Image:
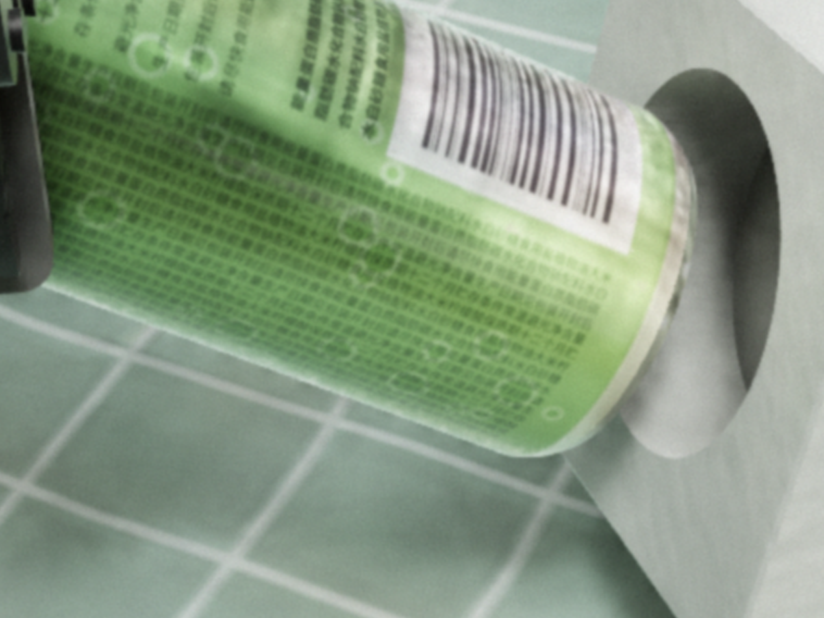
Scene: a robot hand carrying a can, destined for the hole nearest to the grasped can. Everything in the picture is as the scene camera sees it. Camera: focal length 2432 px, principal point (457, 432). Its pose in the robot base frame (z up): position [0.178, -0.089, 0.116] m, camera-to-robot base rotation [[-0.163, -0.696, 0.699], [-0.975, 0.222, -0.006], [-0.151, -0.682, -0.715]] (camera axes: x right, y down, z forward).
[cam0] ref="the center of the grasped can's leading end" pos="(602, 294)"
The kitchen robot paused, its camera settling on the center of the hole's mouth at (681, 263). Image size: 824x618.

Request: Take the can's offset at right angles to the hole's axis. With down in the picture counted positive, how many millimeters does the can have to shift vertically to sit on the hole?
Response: -6 mm

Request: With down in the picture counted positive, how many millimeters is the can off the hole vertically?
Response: 6 mm

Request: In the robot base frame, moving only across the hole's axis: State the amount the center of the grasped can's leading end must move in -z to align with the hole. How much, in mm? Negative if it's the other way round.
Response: -9

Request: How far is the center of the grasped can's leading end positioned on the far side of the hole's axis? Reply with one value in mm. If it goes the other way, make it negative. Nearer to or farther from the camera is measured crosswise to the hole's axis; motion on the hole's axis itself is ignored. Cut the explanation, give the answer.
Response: 9

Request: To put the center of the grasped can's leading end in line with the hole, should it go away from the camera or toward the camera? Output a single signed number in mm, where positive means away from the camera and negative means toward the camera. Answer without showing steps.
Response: -9

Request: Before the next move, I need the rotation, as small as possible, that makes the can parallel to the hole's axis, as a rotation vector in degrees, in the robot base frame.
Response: [-13, -5, 8]

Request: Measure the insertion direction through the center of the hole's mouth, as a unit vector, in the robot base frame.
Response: [0.09, -0.89, -0.44]

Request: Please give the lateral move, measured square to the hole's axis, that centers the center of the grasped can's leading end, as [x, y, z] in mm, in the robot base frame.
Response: [-3.4, -4.7, 8.8]

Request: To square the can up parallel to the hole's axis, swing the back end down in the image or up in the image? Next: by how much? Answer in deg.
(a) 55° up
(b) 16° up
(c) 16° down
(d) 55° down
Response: c

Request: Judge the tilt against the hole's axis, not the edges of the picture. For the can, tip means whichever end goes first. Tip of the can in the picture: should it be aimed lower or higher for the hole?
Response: higher
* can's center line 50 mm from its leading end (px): (315, 178)
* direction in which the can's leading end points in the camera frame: [0.86, 0.31, 0.40]
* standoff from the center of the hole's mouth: 8 mm
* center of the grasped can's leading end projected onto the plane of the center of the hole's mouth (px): (651, 297)
